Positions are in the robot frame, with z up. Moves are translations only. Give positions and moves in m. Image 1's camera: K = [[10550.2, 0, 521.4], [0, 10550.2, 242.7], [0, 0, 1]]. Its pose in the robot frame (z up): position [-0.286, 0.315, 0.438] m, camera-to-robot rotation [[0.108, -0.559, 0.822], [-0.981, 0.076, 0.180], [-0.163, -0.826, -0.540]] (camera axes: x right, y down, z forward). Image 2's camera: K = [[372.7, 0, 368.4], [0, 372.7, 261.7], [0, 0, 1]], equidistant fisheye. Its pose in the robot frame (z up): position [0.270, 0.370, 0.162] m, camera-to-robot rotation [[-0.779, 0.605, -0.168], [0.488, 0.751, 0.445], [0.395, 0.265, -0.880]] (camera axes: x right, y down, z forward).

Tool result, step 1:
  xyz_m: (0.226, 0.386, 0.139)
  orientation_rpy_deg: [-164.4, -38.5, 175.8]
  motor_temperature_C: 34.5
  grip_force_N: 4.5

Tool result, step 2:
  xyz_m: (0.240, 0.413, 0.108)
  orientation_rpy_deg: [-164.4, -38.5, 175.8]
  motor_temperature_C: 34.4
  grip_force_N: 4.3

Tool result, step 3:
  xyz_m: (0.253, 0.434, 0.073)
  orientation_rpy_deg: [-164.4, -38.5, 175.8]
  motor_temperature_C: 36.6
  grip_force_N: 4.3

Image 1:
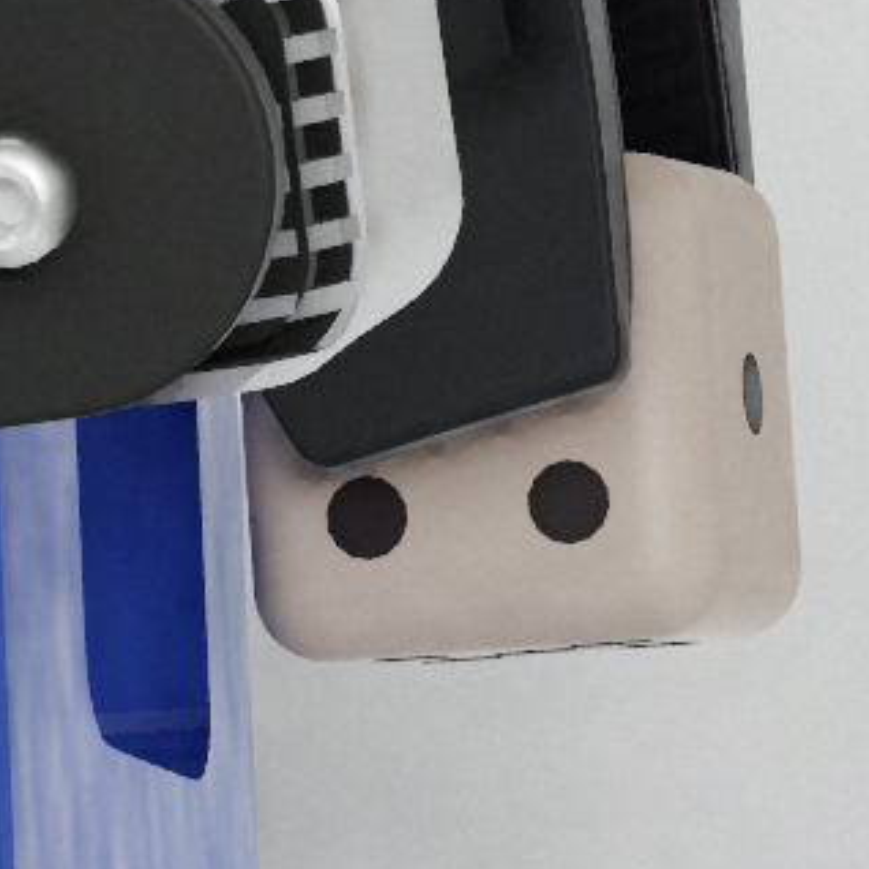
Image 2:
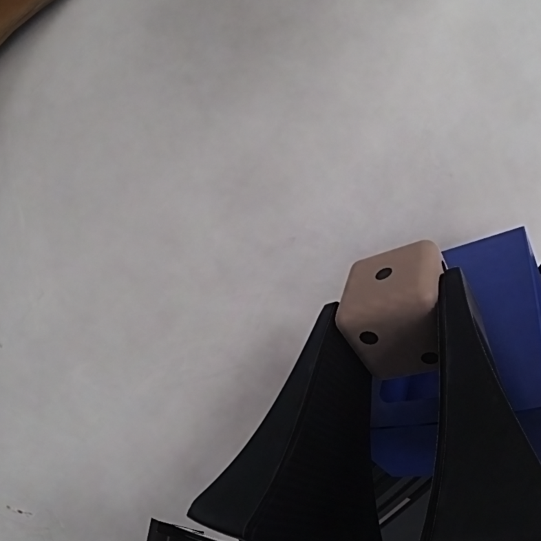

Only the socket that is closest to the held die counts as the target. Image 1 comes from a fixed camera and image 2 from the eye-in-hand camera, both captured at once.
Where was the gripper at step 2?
(0.240, 0.413, 0.108)

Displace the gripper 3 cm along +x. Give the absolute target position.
(0.283, 0.434, 0.073)
